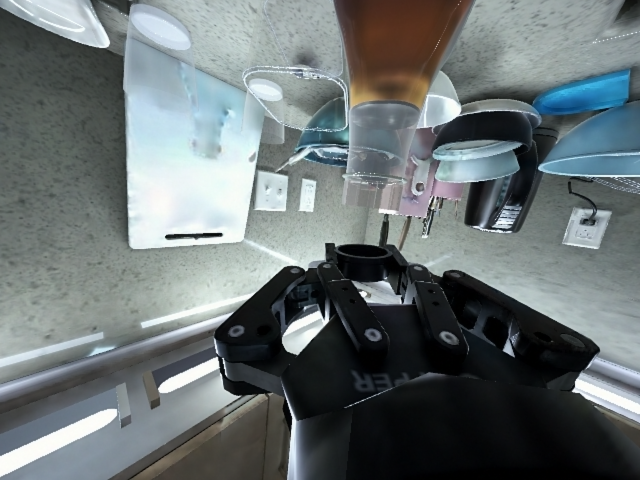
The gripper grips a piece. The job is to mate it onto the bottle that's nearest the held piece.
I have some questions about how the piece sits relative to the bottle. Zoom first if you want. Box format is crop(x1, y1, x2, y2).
crop(320, 180, 430, 290)
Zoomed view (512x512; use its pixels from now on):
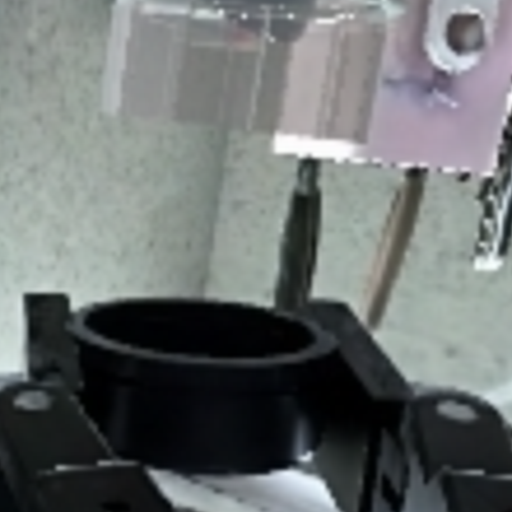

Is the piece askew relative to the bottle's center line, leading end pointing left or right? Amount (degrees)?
Left, 5°

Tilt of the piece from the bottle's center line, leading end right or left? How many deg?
Left, 5°
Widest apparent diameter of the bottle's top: 267 px
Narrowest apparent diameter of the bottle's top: 4 px

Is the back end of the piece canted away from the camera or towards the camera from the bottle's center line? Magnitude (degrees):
Away, 2°

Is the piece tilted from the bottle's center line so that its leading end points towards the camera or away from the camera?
Towards
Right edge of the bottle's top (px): x=367, y=144
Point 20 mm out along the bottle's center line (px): x=209, y=272
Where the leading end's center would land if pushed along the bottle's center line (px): x=229, y=126
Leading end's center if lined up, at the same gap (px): x=197, y=347
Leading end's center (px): x=198, y=325
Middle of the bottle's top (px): x=231, y=127
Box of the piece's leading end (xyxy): [65, 295, 336, 364]
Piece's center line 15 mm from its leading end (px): x=192, y=417
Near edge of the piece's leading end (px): x=192, y=363
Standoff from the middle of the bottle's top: 30.8 mm
